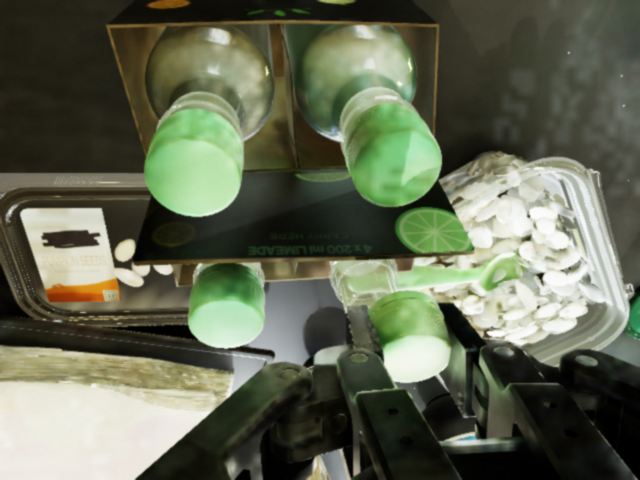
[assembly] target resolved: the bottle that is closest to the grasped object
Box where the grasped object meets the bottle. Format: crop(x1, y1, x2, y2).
crop(320, 230, 520, 430)
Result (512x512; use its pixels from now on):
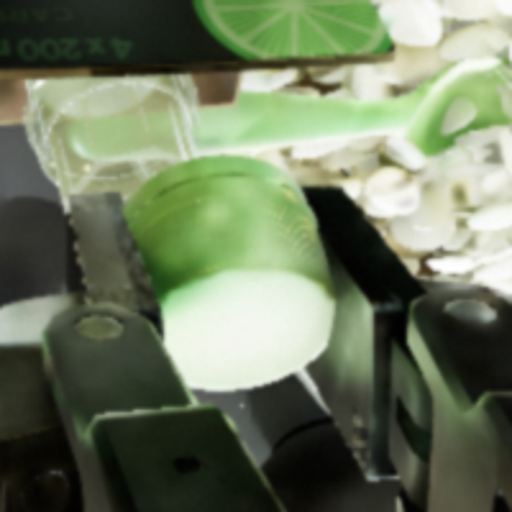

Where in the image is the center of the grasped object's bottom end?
[211, 222]

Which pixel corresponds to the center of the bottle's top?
[136, 203]

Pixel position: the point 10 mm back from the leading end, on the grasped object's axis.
[226, 281]

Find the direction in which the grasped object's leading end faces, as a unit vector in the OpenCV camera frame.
[-0.05, -0.62, 0.79]

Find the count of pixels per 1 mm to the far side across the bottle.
5.1

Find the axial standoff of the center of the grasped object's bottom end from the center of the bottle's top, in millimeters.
7

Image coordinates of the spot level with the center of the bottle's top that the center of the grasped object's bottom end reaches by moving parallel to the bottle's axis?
[199, 187]

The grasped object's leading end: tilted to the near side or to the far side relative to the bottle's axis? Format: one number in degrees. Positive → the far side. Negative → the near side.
0

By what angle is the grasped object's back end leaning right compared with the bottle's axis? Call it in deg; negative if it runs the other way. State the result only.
-4

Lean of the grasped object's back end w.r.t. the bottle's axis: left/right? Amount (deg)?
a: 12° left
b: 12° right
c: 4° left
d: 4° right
c

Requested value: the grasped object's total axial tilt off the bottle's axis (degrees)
4
